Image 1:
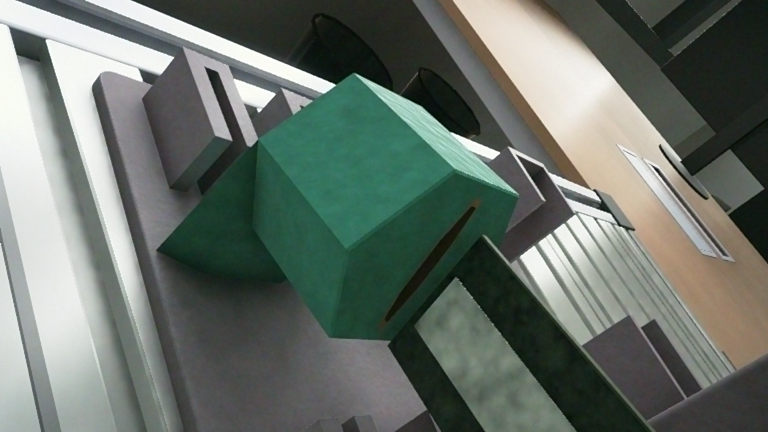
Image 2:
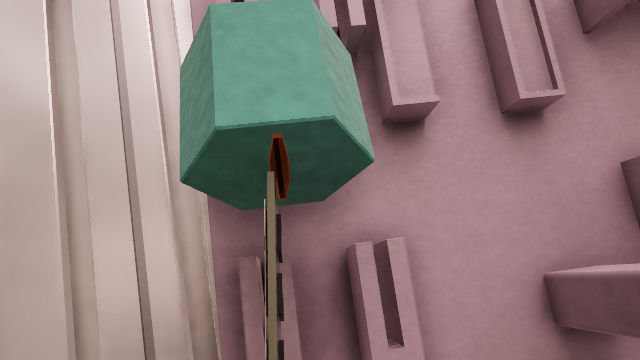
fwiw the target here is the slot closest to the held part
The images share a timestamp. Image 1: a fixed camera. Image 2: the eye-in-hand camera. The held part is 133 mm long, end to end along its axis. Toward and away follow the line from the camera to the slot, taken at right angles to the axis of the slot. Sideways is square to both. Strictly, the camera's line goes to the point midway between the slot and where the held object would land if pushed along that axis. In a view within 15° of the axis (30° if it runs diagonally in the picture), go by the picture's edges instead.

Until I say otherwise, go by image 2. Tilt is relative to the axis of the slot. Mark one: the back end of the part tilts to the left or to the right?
left
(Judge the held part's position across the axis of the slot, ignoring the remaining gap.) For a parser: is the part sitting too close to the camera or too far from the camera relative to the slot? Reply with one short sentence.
It is too far from the camera.
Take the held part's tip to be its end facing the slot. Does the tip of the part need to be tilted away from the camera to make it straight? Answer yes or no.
yes
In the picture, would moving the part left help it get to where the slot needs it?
No
